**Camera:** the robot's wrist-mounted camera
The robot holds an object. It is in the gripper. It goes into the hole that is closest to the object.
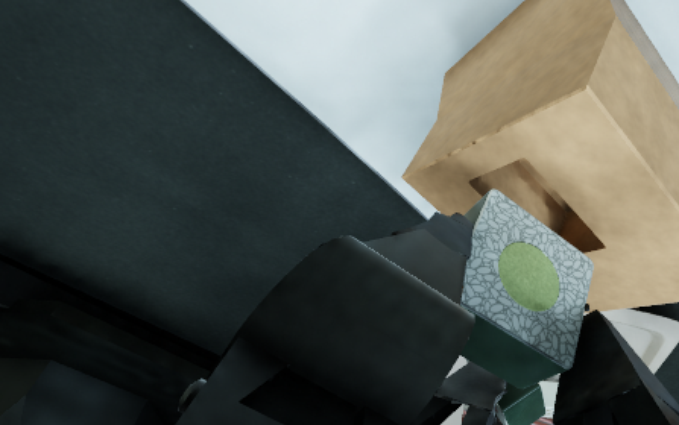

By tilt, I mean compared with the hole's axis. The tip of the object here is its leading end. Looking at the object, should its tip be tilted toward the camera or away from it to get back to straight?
toward
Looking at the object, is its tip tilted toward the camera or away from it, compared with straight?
away
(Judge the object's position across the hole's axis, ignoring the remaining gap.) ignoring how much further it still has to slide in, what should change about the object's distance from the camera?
make it farther
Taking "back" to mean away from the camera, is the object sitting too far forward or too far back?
too far forward
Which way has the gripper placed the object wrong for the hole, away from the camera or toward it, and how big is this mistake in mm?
Toward the camera, 4 mm.
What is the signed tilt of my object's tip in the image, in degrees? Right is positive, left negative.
-2°
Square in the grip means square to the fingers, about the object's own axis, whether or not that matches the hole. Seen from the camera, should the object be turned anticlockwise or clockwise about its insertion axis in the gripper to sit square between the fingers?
Clockwise
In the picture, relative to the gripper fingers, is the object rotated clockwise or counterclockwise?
It's rotated counterclockwise.
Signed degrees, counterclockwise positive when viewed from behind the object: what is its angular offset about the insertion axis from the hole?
+14
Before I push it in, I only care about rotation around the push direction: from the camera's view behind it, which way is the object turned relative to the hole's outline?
Counterclockwise
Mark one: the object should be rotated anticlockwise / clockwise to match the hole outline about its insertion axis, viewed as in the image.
clockwise
